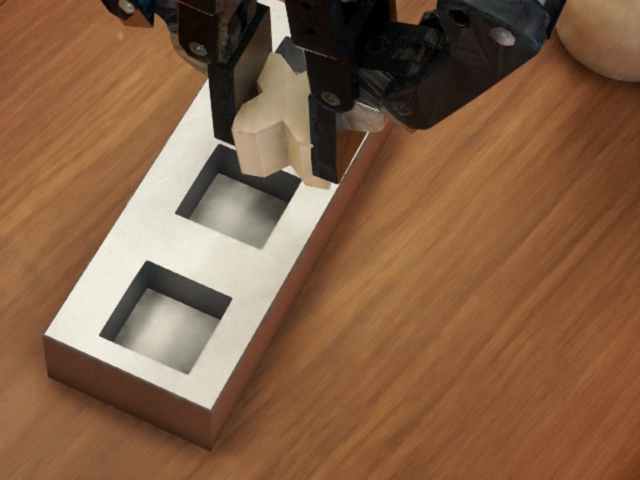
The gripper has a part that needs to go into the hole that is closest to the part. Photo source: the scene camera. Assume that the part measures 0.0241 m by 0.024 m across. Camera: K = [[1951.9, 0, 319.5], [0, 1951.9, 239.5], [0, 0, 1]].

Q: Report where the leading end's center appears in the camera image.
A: (296, 143)

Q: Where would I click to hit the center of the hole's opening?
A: (239, 196)

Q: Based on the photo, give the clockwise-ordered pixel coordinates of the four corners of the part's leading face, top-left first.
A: (264, 95), (352, 112), (329, 191), (241, 173)

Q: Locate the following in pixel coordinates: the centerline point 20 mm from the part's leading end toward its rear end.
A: (290, 106)

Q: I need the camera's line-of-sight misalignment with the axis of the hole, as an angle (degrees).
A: 33 deg

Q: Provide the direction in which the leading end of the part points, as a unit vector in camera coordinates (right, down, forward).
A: [0.06, 0.42, 0.91]

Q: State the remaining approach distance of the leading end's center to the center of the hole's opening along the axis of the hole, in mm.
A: 26.6 mm

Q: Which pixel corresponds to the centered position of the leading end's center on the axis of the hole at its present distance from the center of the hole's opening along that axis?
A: (240, 141)

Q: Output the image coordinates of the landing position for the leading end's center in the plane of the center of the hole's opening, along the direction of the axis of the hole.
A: (292, 198)

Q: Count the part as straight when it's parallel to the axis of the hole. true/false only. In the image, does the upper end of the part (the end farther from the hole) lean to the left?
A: true

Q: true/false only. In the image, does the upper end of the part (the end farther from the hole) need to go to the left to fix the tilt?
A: false

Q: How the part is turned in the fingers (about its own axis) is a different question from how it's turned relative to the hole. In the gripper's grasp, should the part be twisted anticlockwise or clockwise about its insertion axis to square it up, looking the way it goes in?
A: Clockwise

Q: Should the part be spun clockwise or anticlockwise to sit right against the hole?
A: clockwise

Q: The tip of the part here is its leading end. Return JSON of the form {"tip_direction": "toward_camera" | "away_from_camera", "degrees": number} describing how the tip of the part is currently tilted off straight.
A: {"tip_direction": "away_from_camera", "degrees": 7}

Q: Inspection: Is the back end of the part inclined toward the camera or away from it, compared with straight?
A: The back end is inclined 7° toward the camera.
